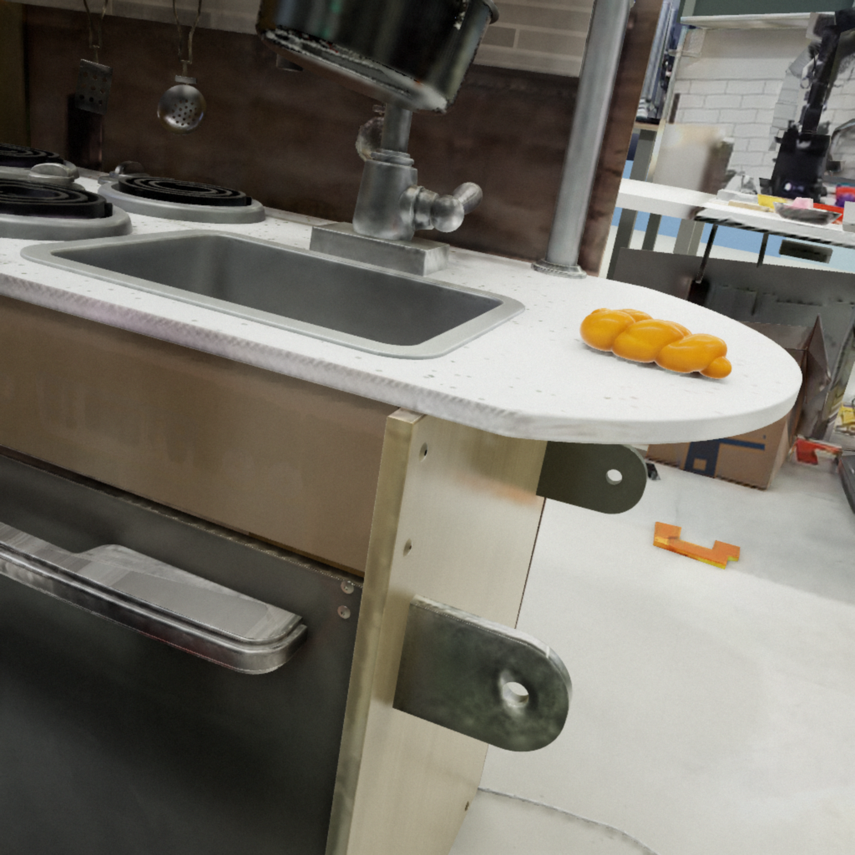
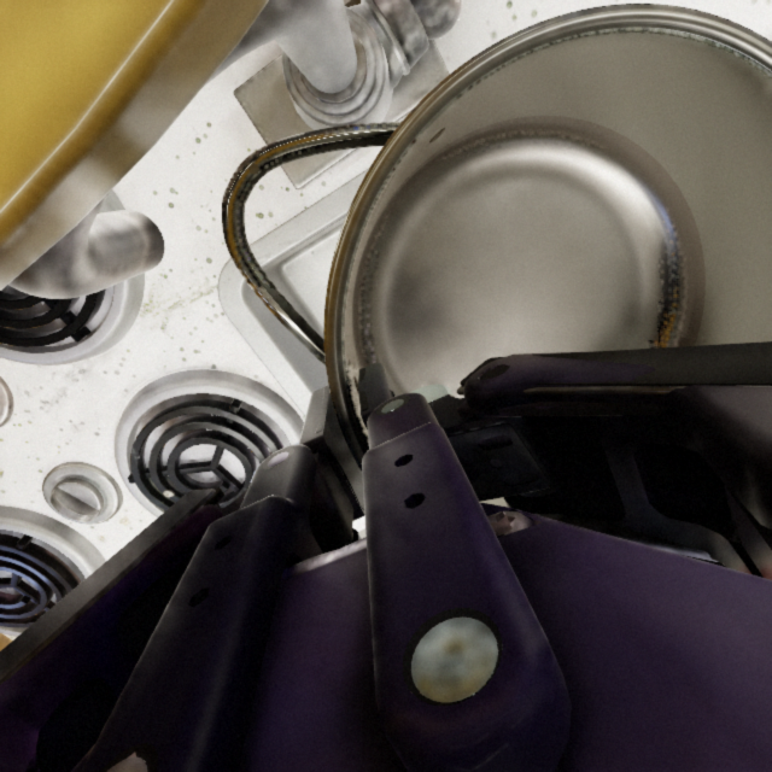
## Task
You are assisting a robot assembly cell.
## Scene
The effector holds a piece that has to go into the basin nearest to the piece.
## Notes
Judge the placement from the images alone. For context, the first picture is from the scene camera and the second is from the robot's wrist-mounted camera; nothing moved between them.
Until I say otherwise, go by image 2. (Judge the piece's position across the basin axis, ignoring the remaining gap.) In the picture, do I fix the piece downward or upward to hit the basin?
Fix it downward in the picture.

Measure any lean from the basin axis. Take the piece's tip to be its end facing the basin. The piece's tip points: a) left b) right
a

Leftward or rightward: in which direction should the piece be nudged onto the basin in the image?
Rightward

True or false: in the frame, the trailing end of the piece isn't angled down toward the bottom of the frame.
True
